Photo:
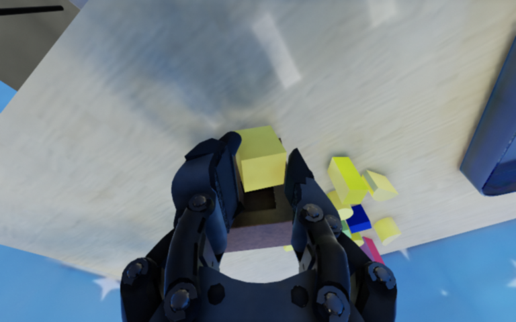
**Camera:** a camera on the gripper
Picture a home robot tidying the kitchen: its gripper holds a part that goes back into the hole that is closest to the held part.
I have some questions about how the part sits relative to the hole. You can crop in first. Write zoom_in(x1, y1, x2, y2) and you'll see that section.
zoom_in(190, 140, 310, 260)
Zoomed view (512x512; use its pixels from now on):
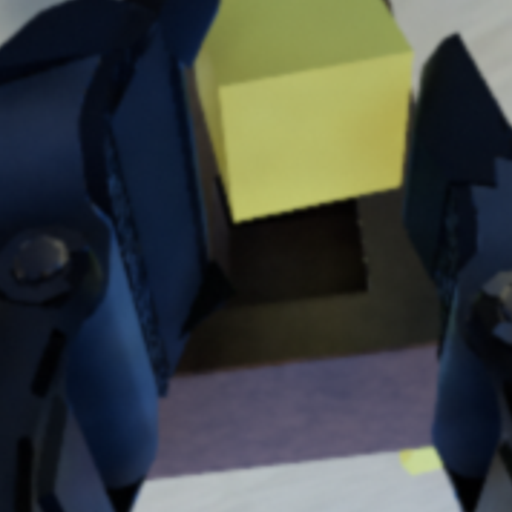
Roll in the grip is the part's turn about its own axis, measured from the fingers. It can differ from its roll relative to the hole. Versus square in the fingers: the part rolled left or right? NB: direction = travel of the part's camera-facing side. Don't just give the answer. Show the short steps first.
Across its leading end, its midline runs from (214, 151) to (368, 120)
Square in the fingers, that would run from (213, 135) to (372, 136)
So it's rolled about 17° right
So: right
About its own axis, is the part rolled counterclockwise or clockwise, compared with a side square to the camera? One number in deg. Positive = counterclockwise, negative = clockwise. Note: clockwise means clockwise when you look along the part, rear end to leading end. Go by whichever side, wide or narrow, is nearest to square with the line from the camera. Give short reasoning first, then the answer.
Across its leading end, its midline runs from (214, 151) to (368, 120)
Square to the camera, that would run from (213, 137) to (372, 134)
So it's rolled about 14° counterclockwise
So: 14
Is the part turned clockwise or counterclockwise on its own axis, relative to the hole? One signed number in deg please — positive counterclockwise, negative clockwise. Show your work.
Across its leading end, its midline runs from (214, 151) to (368, 120)
Matched to the hole, that would run from (213, 140) to (372, 131)
So it's rolled about 12° counterclockwise
So: 12
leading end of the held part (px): (292, 135)
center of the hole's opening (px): (285, 229)
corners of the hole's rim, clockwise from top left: (213, 176), (350, 158), (370, 291), (210, 311)
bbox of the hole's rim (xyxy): [210, 158, 370, 311]
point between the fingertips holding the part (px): (316, 75)
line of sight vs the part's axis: 45°
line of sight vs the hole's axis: 40°
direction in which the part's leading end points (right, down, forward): [0.02, 0.74, 0.67]
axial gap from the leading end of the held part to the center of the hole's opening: 24.2 mm
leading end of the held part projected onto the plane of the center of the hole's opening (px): (309, 225)
